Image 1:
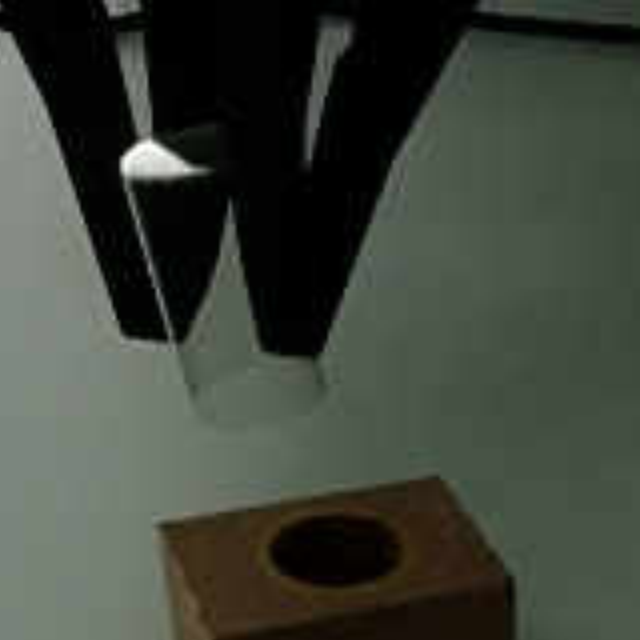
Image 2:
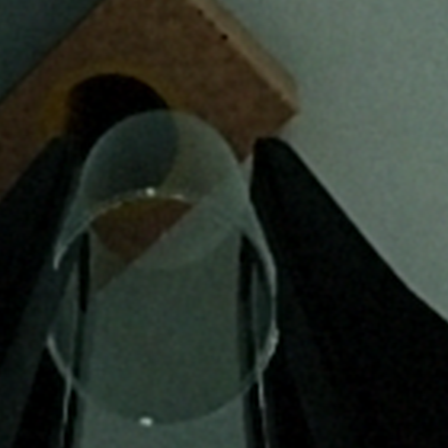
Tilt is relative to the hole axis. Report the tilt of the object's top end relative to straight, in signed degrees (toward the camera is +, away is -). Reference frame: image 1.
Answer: -2°

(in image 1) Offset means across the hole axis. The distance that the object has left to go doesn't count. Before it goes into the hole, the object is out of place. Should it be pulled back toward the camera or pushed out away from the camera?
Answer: Pulled back

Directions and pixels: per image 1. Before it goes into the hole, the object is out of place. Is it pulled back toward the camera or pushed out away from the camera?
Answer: Pushed out

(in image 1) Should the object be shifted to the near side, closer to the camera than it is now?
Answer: Yes

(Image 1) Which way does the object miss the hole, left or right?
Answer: left

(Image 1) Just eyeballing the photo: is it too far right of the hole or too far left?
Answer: It's too far left.

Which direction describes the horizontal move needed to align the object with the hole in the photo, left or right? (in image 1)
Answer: Right

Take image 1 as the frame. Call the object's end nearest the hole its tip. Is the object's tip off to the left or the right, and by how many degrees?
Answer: The right, 9°
